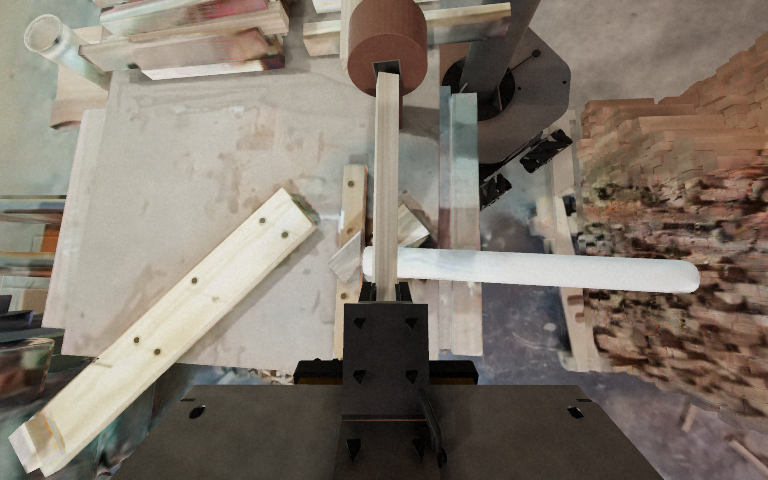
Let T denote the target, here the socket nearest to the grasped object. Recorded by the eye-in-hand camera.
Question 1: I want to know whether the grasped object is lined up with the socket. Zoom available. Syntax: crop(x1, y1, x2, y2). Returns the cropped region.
crop(330, 50, 440, 160)
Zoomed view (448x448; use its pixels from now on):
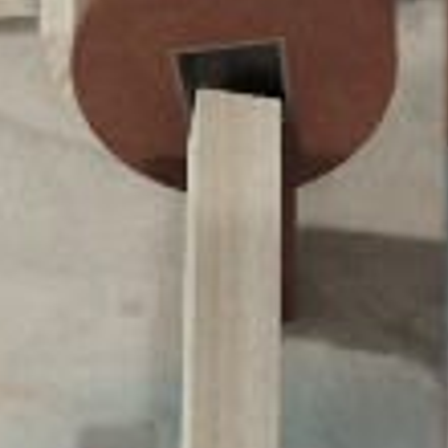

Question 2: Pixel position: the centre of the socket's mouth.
x=233, y=87

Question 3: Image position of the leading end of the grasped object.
x=233, y=122

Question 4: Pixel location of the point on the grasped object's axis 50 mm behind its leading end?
x=230, y=336

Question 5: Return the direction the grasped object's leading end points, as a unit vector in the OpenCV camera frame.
[0.02, -0.99, 0.12]

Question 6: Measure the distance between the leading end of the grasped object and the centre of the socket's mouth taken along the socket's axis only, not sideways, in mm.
8.3 mm

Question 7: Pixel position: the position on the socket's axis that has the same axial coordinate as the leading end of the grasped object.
x=233, y=121

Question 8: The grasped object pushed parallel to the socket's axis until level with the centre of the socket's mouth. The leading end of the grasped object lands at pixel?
x=233, y=88

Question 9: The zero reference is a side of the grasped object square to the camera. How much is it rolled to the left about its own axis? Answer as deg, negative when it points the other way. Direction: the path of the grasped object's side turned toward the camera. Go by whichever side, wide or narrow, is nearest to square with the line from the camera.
-10

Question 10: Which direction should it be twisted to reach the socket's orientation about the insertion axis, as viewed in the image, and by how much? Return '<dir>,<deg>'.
counterclockwise,18

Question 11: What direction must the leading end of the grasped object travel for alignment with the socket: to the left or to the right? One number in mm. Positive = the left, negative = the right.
0.1
